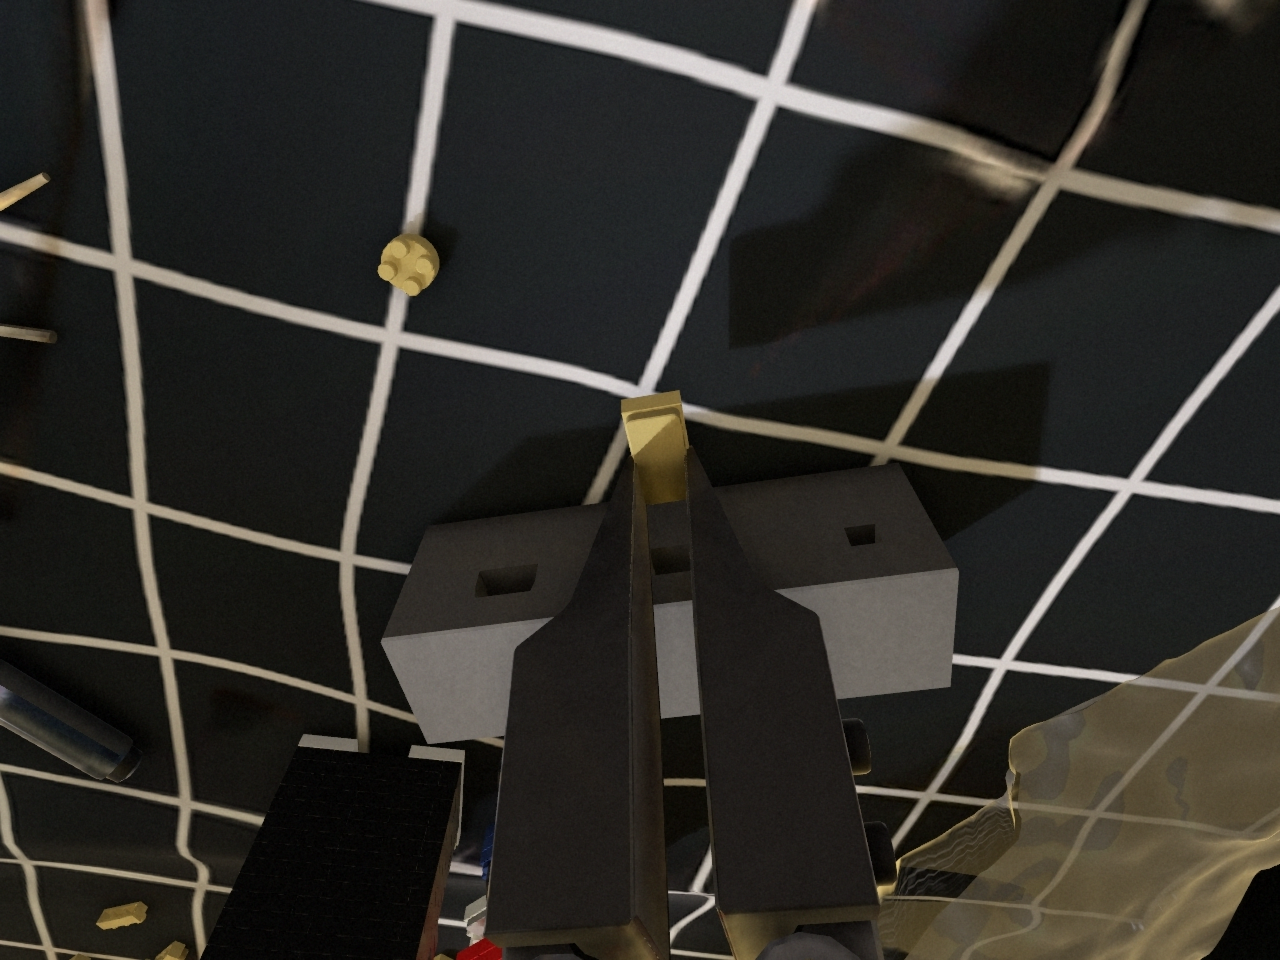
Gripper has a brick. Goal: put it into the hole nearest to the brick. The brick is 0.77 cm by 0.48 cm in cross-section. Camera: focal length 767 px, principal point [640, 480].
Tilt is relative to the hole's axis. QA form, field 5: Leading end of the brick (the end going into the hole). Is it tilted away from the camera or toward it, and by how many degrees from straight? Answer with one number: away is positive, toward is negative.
9°

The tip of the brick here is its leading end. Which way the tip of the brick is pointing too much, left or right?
It points too much to the right.

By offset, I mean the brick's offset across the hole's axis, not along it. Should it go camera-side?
No.

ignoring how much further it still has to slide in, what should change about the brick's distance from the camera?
make it farther

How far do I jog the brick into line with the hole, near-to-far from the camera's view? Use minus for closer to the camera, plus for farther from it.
+3.2 mm
